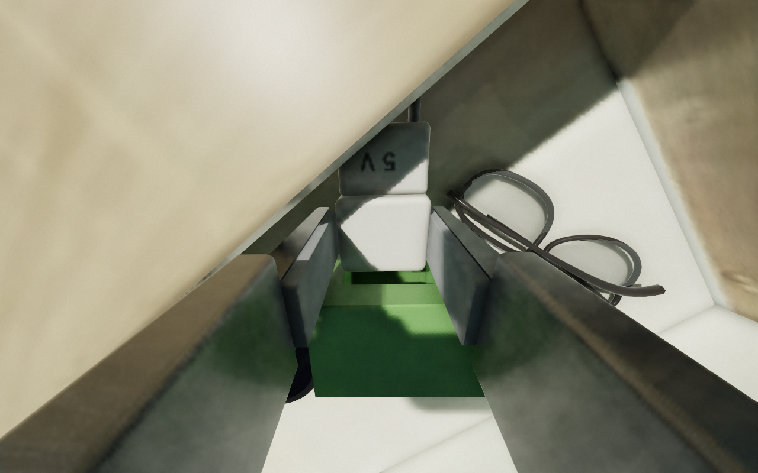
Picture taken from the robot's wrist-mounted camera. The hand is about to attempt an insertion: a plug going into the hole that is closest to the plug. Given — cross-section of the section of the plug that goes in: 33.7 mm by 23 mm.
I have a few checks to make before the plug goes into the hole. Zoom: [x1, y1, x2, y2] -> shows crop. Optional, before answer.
[270, 110, 510, 350]
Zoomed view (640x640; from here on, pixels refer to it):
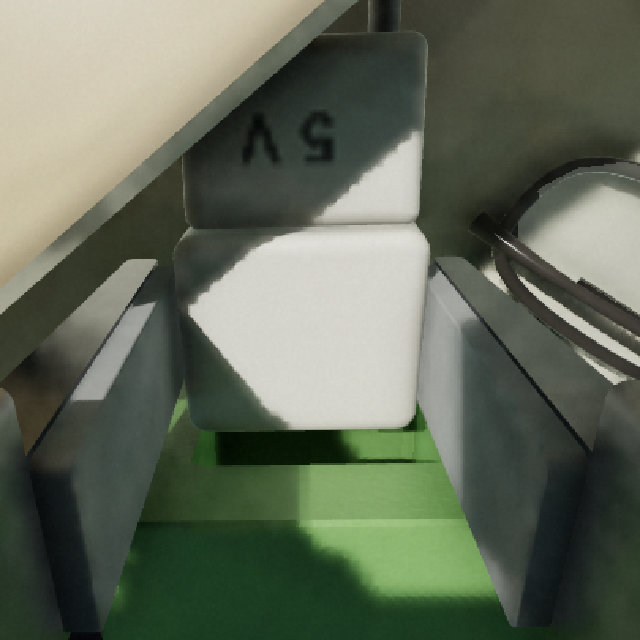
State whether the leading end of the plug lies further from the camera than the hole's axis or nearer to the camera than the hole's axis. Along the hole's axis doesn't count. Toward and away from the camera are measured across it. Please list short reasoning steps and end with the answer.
Leading end at [302, 396], hole at [316, 423]
Gap along the axis ≈ 3.5 mm
Pushed straight in, it lands at [302, 416]
Its miss has a component of 7.8 px further from the camera
Scale that way ≈ 2.68 px/mm
Offset = 7.8 / 2.68 = 2.9 mm
Answer: Further
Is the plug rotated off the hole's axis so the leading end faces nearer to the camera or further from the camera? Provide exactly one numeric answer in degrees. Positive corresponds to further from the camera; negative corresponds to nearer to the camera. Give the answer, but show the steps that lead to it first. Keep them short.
If it were straight, the plug would be seen about 67° from end-on
It's seen about 60° from end-on
Its back end leans 67 - 60 = 7° nearer to the camera, so its leading end points further from the camera
Answer: 7
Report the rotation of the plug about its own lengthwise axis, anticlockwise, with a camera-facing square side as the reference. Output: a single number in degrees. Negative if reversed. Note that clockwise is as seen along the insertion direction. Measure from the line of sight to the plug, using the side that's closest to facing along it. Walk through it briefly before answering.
Across its leading end, its midline runs from [203, 397] to [402, 394]
Square to the camera, that would run from [202, 398] to [402, 394]
So it's rolled about 1° clockwise
Answer: -1
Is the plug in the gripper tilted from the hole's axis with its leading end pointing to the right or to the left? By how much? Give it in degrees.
0°
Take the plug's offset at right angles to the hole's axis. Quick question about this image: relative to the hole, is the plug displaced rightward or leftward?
It's displaced leftward.
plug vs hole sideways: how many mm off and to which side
2.3 mm, left
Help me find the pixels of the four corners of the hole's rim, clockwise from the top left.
[213, 393], [416, 391], [451, 463], [188, 466]
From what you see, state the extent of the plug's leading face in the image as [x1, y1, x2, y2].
[190, 363, 414, 436]
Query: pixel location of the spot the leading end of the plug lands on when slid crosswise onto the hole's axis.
[316, 403]
